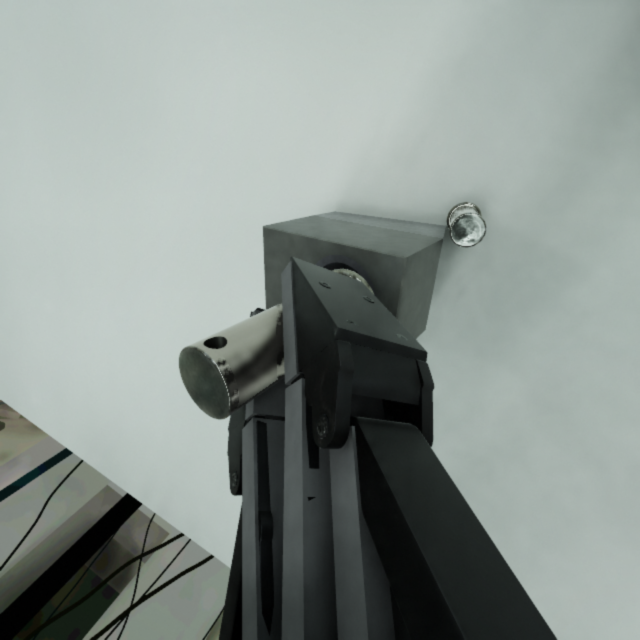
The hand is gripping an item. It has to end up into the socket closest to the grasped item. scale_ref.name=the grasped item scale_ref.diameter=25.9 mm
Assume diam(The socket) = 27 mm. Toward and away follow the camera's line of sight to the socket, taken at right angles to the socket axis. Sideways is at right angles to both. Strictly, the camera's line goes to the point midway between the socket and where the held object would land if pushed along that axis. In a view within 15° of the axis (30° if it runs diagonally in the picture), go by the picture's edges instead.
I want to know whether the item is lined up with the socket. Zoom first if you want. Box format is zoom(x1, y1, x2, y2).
zoom(130, 90, 490, 450)
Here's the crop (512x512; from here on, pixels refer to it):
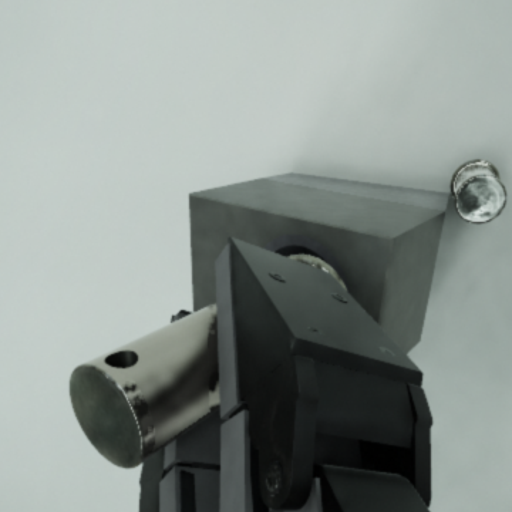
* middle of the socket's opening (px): (299, 291)
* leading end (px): (309, 301)
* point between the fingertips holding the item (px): (248, 307)
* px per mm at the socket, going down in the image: 3.4
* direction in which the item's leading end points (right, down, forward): [0.60, -0.34, 0.73]
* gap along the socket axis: 10.2 mm
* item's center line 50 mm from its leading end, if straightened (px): (167, 381)
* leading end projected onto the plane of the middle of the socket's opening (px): (329, 289)

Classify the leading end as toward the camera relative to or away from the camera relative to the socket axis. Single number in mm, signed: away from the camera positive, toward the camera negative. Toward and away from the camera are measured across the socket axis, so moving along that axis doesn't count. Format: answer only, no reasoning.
-9.6

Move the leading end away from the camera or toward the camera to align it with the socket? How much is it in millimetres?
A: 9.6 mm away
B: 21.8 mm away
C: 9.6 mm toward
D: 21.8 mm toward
A

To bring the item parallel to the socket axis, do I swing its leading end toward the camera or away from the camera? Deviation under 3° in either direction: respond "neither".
neither
